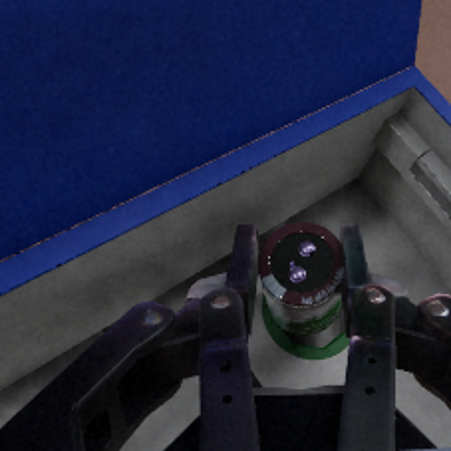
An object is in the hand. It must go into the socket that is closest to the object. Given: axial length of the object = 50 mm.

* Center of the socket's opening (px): x=312, y=307
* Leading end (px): x=305, y=300
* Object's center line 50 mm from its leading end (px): x=301, y=257
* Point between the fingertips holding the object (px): x=302, y=249
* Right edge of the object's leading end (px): x=341, y=301
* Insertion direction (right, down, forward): [-0.32, 0.49, 0.81]
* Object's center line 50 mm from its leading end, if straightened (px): x=340, y=252
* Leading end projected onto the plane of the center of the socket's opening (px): x=302, y=304
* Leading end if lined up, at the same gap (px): x=316, y=303
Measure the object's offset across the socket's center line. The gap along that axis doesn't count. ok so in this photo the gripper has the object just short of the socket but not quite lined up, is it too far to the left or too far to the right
too far to the left
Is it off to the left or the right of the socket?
left
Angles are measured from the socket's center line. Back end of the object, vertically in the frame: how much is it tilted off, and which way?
3.1°, down
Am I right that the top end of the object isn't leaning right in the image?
Yes
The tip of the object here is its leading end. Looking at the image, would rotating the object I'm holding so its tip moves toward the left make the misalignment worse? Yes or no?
No
